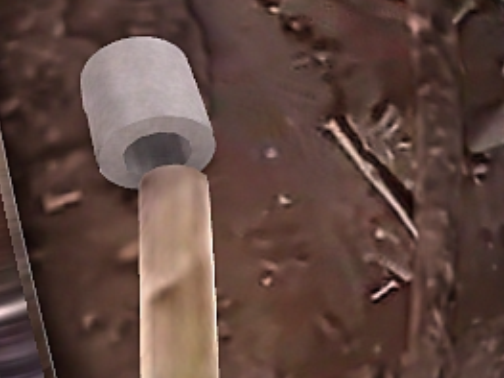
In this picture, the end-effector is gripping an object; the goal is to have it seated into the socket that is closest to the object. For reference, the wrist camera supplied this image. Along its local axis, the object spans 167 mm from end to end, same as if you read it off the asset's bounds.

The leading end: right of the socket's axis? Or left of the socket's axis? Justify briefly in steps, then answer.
Leading end at (173, 184), socket at (157, 155)
Gap along the axis ≈ 11.3 mm
Pushed straight in, it lands at (165, 154)
Its miss has a component of 8.1 px right
Scale that way ≈ 3.66 px/mm
Offset = 8.1 / 3.66 = 2.2 mm
Answer: Right
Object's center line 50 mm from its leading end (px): (179, 354)
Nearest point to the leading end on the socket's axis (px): (165, 185)
